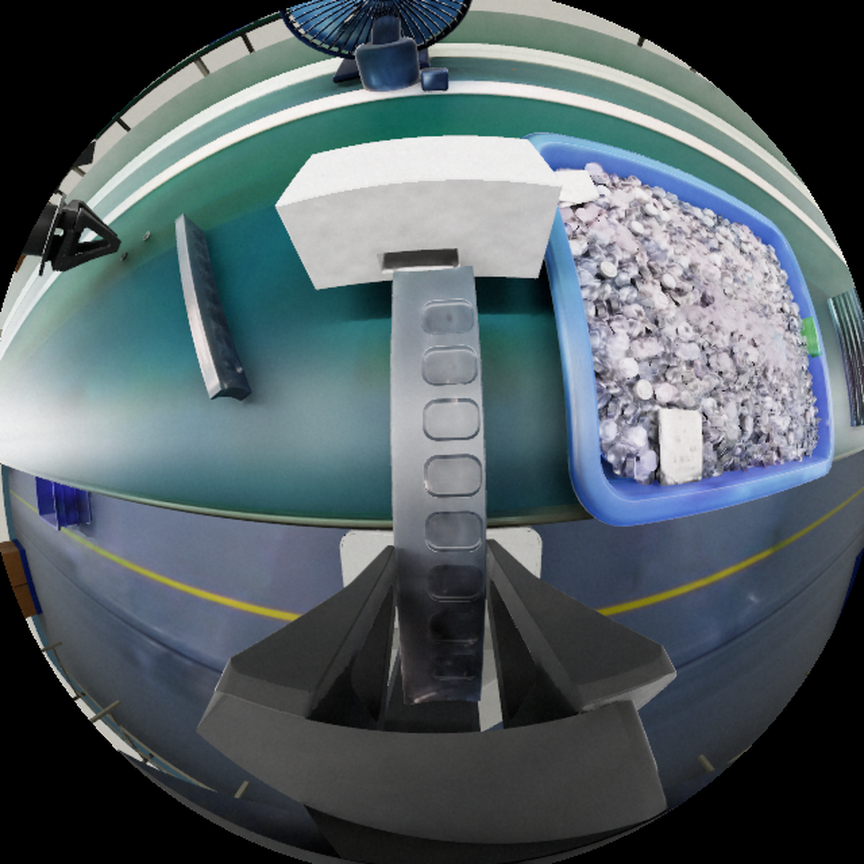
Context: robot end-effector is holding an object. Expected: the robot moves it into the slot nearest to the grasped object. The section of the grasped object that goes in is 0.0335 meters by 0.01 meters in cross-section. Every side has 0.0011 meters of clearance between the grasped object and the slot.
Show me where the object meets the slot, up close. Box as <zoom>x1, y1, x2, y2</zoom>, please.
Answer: <zoom>200, 200, 630, 630</zoom>
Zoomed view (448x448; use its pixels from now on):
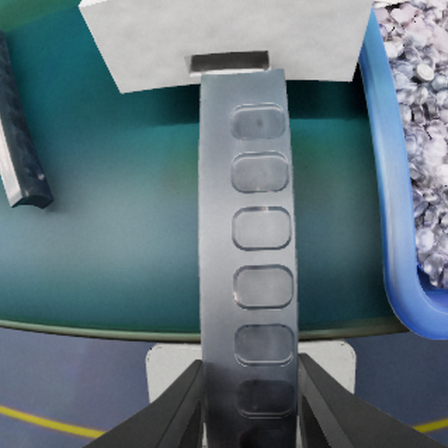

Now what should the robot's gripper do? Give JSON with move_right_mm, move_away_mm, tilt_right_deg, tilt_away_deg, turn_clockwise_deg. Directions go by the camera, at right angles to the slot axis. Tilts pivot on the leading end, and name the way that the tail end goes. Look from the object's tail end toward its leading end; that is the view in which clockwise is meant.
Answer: {"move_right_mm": -6.4, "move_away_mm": -1.8, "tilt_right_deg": -1, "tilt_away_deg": -13, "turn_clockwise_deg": 4}

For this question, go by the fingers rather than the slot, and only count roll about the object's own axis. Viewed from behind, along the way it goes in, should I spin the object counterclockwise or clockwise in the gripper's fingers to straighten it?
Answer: clockwise

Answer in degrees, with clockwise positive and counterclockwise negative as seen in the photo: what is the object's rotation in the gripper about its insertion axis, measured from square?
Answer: -5°
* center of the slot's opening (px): [228, 63]
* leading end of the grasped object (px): [243, 76]
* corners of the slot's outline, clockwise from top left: [183, 56], [270, 50], [270, 72], [188, 76]
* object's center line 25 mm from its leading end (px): [245, 129]
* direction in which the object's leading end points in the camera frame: [-0.02, -0.99, 0.10]

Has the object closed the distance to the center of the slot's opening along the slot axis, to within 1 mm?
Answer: no
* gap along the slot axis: 7 mm
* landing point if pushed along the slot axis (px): [243, 66]
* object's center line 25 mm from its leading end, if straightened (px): [244, 121]
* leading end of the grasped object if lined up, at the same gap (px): [227, 73]
